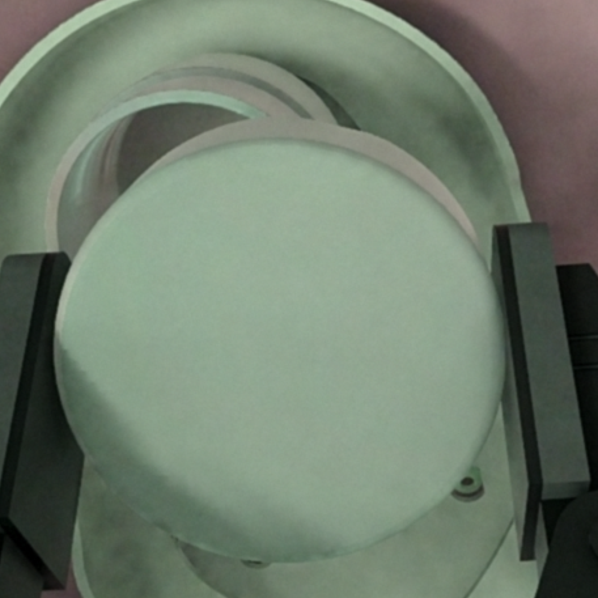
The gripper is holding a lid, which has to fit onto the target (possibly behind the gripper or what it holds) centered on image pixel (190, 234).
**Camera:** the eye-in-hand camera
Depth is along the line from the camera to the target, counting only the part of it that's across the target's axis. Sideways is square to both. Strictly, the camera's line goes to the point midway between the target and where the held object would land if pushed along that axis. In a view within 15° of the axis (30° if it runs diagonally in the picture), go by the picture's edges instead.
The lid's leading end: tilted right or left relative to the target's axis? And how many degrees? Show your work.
Leading end at [291, 314]
10 mm back along its center line: [286, 339]
If it were straight, that would be at [285, 339]
The difference has a component of 0.6 px right
At about 7.72 px/mm, that's 0.6 / 7.72 = 0.1 mm
Its back end leans asin(0.1 / 10) = 1° that way, so its leading end points left
Final answer: Left, 1 degree
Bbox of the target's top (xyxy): [46, 90, 333, 370]
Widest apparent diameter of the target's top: 295 px
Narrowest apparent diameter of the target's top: 278 px
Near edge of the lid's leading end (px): [374, 133]
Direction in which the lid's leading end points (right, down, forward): [-0.03, -0.25, 0.97]
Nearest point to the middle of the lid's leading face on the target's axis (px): [163, 276]
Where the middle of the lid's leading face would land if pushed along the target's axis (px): [303, 268]
